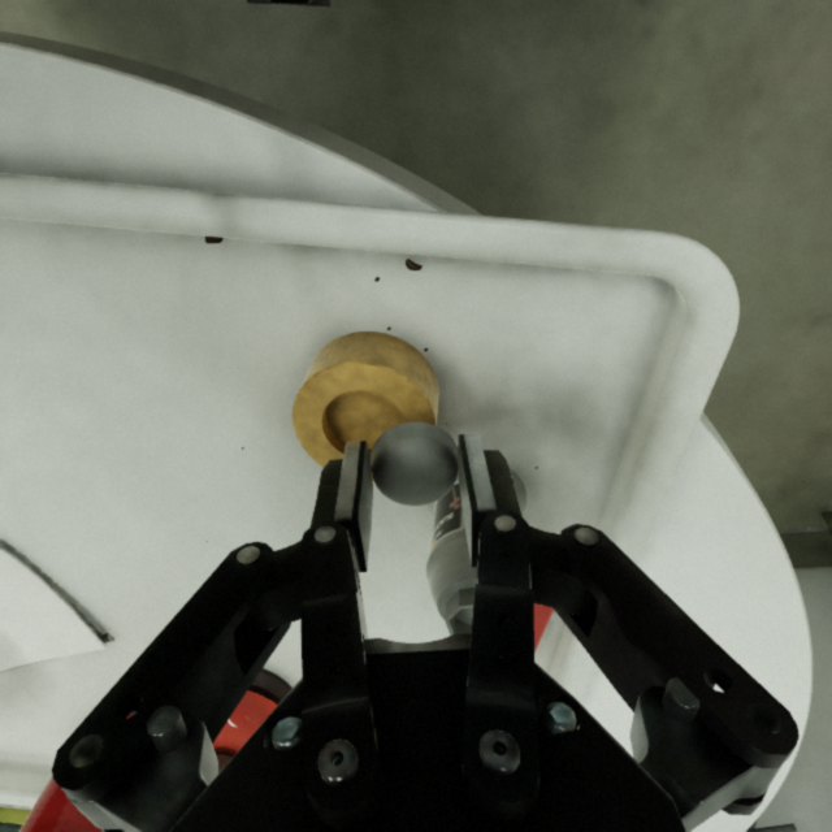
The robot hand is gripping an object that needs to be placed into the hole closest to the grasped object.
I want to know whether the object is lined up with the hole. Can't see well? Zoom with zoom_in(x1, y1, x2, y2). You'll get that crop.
zoom_in(210, 280, 570, 640)
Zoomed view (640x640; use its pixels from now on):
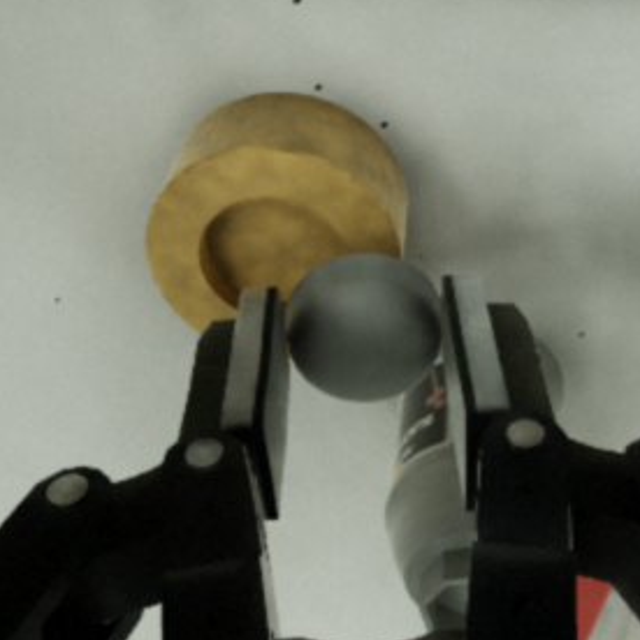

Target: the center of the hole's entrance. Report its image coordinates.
[272, 261]

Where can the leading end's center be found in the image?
[364, 318]

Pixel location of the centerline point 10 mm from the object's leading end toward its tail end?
[365, 352]

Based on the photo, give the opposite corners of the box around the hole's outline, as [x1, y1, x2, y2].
[198, 197, 347, 320]

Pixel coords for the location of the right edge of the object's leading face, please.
[441, 328]

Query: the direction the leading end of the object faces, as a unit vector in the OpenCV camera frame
[-0.03, -0.55, 0.84]

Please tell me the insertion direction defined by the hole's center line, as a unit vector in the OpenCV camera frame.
[0.07, -0.55, 0.83]

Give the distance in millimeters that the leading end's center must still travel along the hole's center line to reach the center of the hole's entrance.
19 mm

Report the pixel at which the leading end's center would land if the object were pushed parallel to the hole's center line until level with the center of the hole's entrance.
[371, 262]

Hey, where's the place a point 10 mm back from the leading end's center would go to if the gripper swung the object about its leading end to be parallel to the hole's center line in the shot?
[359, 352]

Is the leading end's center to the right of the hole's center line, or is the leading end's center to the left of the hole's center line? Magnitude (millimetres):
right, 20 mm

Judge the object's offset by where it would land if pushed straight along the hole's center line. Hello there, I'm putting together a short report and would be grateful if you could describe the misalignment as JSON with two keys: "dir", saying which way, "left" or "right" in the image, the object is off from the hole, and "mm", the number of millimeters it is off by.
{"dir": "right", "mm": 20}

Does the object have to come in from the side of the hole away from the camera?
No

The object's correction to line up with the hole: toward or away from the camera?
Away

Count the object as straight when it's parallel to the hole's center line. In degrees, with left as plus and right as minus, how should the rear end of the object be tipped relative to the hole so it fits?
+5.6°
